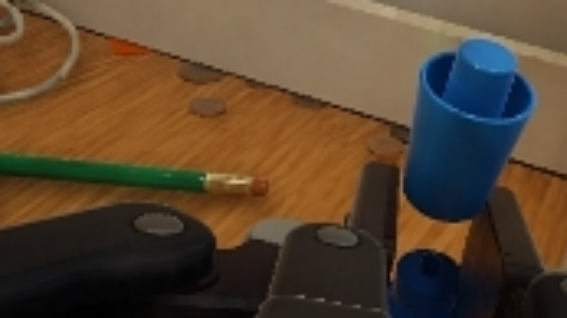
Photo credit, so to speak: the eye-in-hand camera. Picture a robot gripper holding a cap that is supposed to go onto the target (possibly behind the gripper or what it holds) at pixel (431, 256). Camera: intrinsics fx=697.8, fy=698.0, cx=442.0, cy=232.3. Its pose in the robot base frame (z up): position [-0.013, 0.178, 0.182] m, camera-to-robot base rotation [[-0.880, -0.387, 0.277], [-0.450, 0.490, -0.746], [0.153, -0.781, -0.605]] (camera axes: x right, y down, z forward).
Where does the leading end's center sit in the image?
(443, 193)

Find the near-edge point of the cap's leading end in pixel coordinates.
(437, 222)

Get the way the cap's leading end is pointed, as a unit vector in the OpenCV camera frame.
[-0.23, 0.68, 0.69]

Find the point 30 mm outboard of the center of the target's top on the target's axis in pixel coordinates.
(459, 109)

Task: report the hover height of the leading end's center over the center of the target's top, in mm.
14

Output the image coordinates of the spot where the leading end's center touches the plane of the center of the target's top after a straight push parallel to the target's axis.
(431, 257)

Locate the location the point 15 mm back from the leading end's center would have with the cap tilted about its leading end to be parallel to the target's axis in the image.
(458, 114)

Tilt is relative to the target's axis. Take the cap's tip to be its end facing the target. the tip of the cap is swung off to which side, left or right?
left

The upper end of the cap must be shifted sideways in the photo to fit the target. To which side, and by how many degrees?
Left, 5.5°

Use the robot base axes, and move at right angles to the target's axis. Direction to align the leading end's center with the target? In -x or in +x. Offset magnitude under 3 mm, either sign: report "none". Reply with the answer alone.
none

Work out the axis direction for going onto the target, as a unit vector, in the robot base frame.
[0.00, 0.00, -1.00]

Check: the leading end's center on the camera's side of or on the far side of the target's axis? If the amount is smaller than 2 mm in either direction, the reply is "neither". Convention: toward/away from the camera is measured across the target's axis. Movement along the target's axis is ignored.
neither

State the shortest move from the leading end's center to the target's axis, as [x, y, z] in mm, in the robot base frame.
[0.2, -0.3, 0.0]

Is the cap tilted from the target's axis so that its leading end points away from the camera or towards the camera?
away

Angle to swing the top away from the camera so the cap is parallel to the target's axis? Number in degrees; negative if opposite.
7.0
